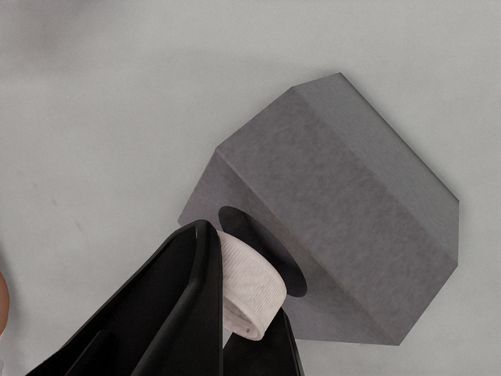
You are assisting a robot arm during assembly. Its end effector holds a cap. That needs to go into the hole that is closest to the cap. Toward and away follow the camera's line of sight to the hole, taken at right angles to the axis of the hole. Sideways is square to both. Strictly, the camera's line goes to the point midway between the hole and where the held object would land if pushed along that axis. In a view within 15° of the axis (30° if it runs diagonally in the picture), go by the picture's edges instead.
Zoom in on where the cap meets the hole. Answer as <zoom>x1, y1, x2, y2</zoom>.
<zoom>160, 130, 360, 330</zoom>
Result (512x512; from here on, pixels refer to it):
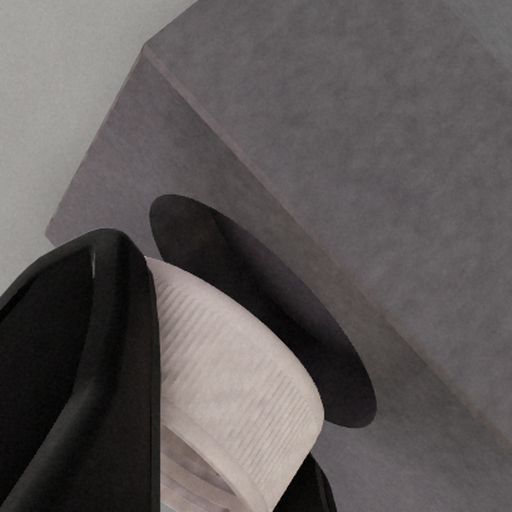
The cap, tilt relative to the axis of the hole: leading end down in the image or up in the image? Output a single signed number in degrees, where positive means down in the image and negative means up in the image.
-9
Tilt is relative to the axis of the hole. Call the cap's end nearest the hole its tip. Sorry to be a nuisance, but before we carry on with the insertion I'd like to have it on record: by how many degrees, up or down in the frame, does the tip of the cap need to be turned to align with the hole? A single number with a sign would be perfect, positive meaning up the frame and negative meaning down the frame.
-9°
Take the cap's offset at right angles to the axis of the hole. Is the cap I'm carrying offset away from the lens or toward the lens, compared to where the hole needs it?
It's offset toward the lens.
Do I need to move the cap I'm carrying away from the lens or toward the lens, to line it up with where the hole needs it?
I need to move it away from the lens.
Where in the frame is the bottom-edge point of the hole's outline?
[365, 426]
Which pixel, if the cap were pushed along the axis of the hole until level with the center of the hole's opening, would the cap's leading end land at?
[251, 303]
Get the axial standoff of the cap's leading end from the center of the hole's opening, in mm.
6 mm
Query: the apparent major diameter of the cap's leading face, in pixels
272 px
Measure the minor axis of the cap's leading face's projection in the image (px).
91 px
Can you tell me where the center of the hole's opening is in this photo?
[256, 313]
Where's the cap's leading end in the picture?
[213, 340]
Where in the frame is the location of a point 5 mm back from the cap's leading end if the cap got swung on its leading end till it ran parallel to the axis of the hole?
[181, 373]
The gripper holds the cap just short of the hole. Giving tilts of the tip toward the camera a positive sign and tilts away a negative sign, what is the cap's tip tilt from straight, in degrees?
-3°
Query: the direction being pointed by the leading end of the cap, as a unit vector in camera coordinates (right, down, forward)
[0.56, -0.69, 0.46]
